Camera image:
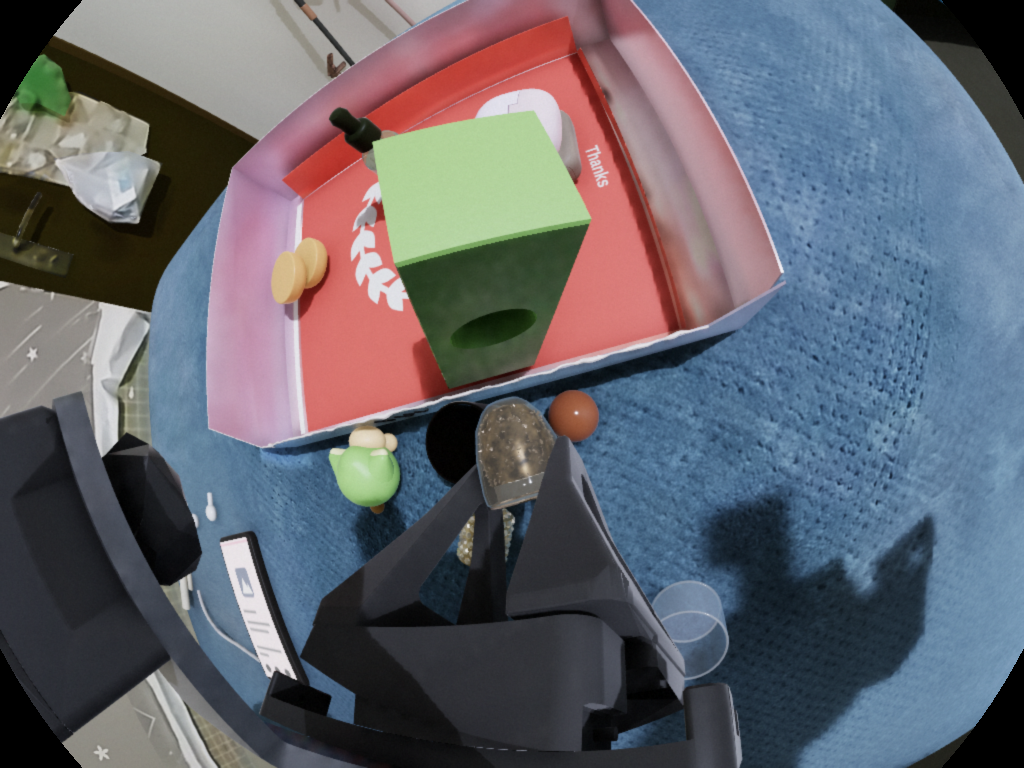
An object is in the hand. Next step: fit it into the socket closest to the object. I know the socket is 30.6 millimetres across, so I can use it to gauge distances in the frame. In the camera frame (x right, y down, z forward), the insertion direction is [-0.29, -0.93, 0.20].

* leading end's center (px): (502, 402)
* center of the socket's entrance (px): (493, 330)
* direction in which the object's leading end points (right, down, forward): [-0.29, -0.93, 0.22]
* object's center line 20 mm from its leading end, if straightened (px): (519, 456)
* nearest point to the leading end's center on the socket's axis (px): (513, 393)
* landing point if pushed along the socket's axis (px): (484, 343)

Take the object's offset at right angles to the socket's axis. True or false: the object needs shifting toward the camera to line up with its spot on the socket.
True

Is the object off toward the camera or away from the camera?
away from the camera
